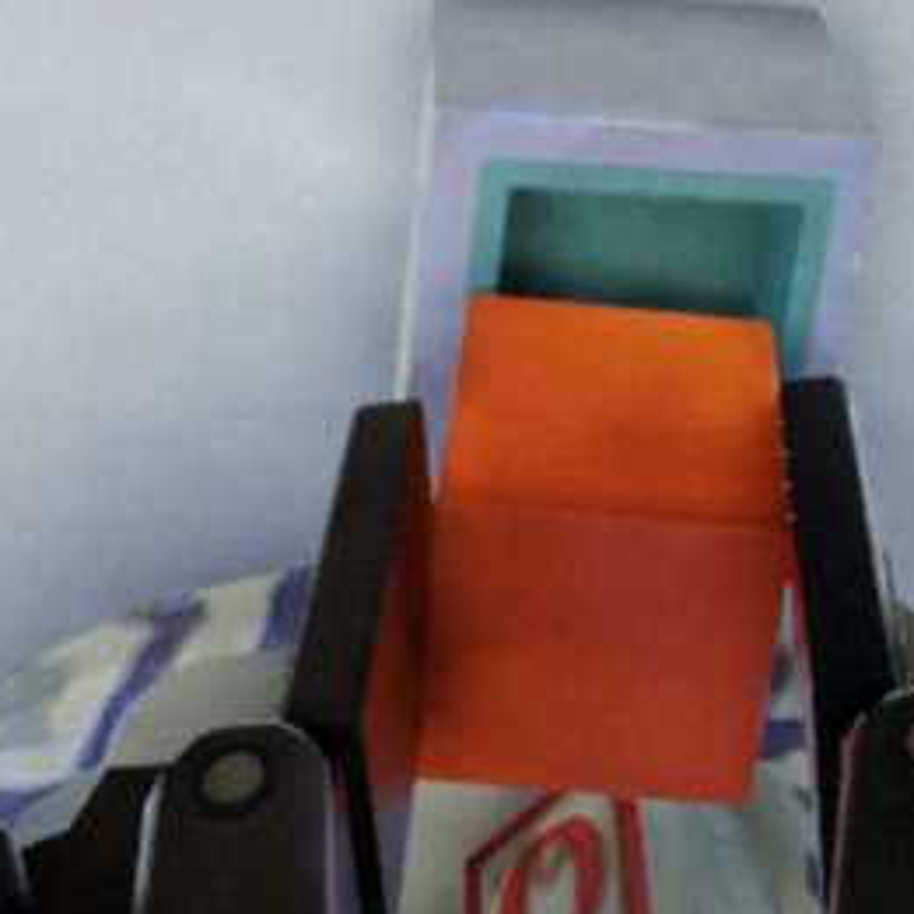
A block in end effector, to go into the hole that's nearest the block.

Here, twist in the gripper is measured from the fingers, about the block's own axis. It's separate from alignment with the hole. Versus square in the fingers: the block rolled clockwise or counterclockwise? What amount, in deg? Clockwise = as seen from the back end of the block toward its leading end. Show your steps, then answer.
Across its leading end, its midline runs from (455, 415) to (751, 442)
Square in the fingers, that would run from (455, 437) to (752, 420)
So it's rolled about 10° clockwise
So: clockwise, 10°

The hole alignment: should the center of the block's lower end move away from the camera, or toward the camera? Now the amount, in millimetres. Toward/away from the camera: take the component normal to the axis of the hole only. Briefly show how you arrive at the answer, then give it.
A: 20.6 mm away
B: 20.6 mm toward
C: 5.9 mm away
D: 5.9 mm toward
Leading end at (604, 429), hole at (639, 324)
Gap along the axis ≈ 7.7 mm
Pushed straight in, it lands at (598, 381)
Its miss has a component of 49.2 px away from the camera
Scale that way ≈ 8.27 px/mm
Offset = 49.2 / 8.27 = 5.9 mm
So: D

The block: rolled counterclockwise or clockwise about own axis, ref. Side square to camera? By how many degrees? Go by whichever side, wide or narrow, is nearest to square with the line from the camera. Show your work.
Across its leading end, its midline runs from (455, 415) to (751, 442)
Square to the camera, that would run from (455, 426) to (752, 431)
So it's rolled about 5° clockwise
So: clockwise, 5°
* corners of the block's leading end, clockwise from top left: (468, 288), (771, 318), (732, 561), (443, 535)
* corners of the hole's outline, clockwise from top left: (508, 185), (805, 204), (762, 454), (477, 443)
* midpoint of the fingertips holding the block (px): (605, 482)
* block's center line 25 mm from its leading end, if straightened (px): (627, 614)
